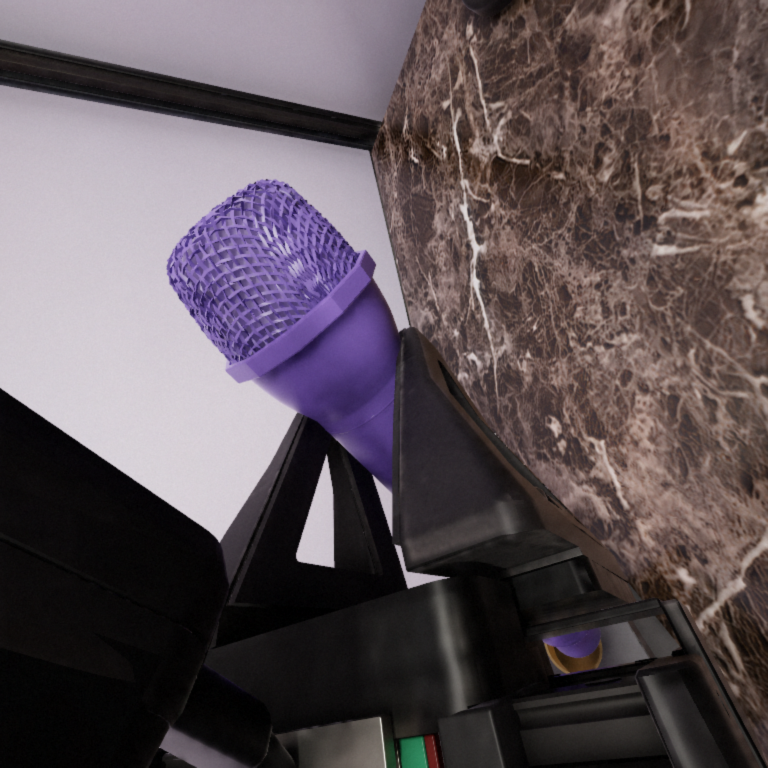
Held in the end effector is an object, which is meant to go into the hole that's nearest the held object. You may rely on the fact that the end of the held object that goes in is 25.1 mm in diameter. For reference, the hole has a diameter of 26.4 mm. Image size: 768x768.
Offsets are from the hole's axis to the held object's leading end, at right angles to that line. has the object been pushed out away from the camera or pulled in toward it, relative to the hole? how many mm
pulled in toward the camera, 4.7 mm
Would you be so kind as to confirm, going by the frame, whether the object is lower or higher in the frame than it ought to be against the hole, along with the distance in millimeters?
Higher, 5.9 mm
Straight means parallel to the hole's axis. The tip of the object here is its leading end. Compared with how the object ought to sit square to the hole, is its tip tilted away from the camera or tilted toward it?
Toward it
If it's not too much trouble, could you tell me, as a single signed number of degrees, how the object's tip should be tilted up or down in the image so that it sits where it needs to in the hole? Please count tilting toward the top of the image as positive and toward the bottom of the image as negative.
+11.2°
